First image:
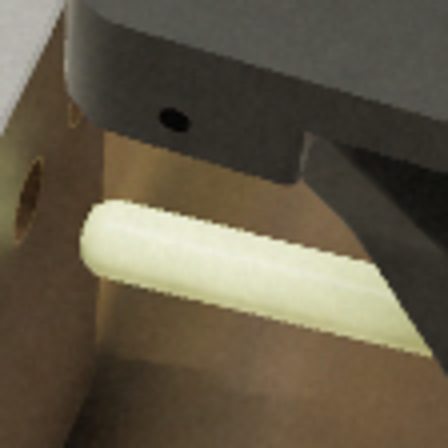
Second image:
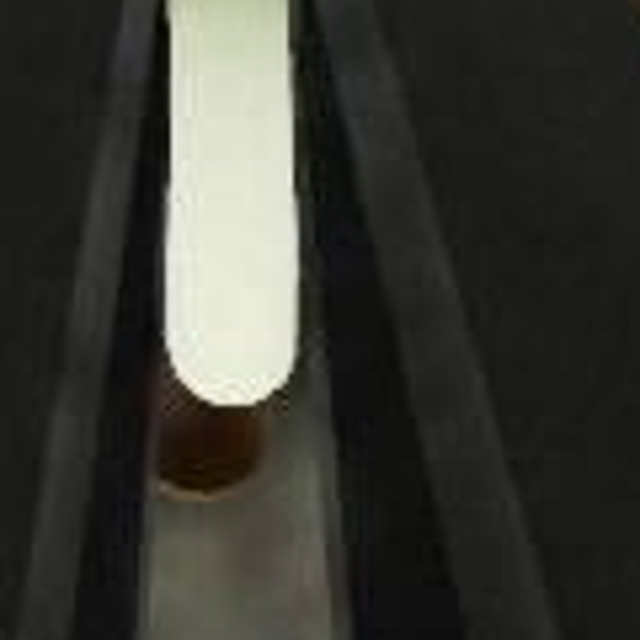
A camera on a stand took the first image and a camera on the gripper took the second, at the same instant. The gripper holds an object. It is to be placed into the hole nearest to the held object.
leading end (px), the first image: [86, 232]
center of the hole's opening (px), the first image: [28, 200]
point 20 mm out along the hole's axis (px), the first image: [230, 258]
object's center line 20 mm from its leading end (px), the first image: [290, 283]
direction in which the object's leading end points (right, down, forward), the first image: [-0.92, -0.19, 0.35]
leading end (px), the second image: [231, 362]
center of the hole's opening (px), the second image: [201, 426]
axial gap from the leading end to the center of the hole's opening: 6 mm
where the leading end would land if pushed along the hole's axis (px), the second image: [232, 430]
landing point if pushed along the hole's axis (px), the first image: [21, 214]

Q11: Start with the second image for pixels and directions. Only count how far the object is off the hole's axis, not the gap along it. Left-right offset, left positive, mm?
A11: -2 mm

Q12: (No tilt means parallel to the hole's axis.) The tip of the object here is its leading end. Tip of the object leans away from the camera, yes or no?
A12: Yes

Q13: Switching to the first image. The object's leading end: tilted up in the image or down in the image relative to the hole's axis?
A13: down

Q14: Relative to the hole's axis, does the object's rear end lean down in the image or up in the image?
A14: up
